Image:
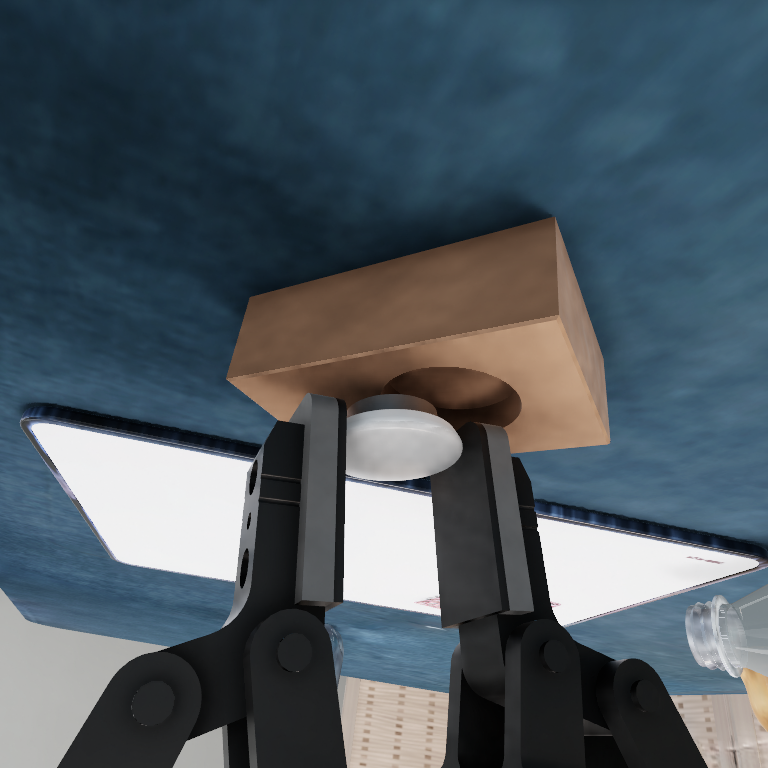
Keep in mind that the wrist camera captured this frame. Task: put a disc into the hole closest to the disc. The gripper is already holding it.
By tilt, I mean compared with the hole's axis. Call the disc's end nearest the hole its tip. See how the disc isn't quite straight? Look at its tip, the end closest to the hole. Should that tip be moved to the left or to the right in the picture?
Right
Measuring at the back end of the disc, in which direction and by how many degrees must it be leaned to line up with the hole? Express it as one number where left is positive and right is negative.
+7.6°
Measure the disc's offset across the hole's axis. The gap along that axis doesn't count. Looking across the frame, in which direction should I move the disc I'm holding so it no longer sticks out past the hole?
To the right.
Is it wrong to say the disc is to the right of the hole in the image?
Yes
